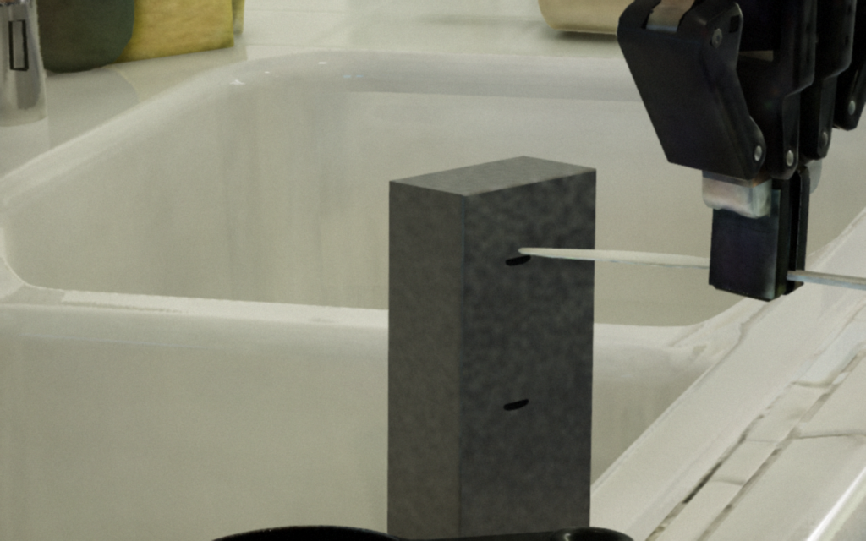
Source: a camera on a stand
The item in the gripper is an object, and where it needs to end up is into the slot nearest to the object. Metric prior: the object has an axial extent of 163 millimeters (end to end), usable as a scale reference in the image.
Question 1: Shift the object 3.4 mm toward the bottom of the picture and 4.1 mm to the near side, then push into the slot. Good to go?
Not yet. That move goes the wrong way. Tilt the object's tail end 4° toward the bottom of the picture and 10° to the near side, pivoting on its leading end. Shift the object 3.4 mm toward the bottom of the picture and 4.1 mm to the far side. Then guide it straight in.
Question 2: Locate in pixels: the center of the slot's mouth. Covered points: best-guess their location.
[518, 261]
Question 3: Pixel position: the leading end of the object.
[518, 249]
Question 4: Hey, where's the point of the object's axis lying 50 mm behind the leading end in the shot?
[664, 267]
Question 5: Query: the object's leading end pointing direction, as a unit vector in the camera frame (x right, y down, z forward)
[-0.84, -0.11, 0.53]
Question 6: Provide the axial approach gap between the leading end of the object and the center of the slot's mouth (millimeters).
2.9 mm
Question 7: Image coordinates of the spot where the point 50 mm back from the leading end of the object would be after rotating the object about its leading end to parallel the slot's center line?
[645, 275]
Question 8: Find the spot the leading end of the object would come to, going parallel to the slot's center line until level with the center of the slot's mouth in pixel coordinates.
[511, 248]
